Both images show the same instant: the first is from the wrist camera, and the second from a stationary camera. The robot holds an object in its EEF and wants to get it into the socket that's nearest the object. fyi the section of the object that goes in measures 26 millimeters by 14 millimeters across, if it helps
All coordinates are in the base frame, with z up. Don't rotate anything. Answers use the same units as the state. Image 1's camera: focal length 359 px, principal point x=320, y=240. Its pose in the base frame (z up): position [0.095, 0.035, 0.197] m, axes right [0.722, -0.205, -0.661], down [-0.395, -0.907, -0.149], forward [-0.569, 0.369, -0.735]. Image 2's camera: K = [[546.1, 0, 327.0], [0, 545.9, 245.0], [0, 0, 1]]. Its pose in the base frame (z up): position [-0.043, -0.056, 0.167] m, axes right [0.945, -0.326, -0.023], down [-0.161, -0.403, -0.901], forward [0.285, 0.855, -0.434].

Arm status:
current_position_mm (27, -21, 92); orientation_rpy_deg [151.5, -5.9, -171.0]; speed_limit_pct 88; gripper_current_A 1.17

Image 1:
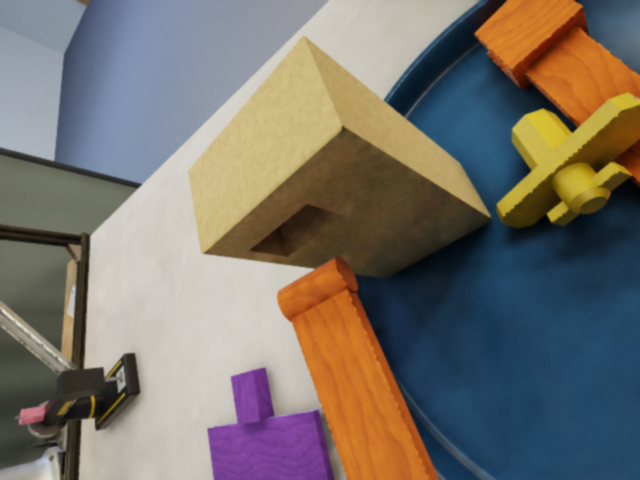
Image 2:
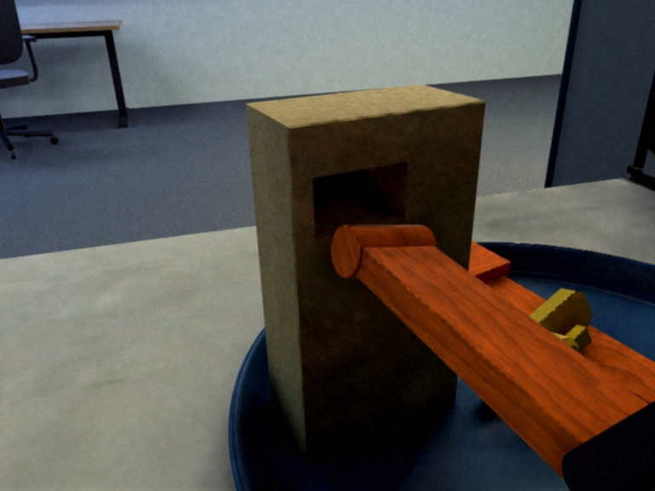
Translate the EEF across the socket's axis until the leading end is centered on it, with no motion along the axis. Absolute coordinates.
(31, -21, 98)
